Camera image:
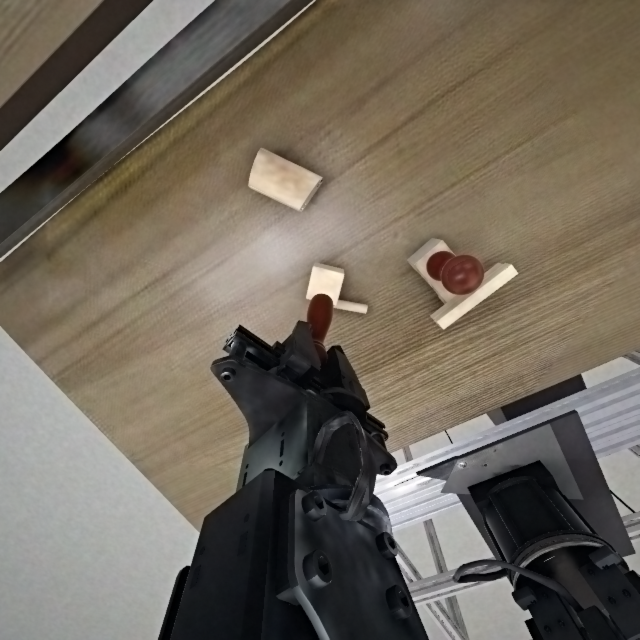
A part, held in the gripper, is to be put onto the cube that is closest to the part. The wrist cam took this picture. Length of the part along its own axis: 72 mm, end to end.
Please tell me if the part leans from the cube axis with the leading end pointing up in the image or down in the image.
Up

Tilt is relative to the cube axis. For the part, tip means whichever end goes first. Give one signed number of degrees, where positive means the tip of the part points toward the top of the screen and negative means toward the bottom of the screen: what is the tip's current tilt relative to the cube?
15

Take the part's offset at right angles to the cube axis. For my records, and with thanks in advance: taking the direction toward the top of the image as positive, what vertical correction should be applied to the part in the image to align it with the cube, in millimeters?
+4.3 mm

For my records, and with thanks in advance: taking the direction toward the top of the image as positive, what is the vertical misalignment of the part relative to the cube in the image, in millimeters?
-4.3 mm
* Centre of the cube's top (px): (324, 286)
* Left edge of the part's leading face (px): (310, 302)
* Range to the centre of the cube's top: 26.3 cm
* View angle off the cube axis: 13°
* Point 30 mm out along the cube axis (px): (323, 295)

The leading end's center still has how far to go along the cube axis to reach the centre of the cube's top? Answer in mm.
Hard to tell when looking along the axis: roughly 21 to 49 mm. A side view would settle it.
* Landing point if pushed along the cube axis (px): (324, 291)
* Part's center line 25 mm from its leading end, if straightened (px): (320, 312)
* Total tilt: 15°
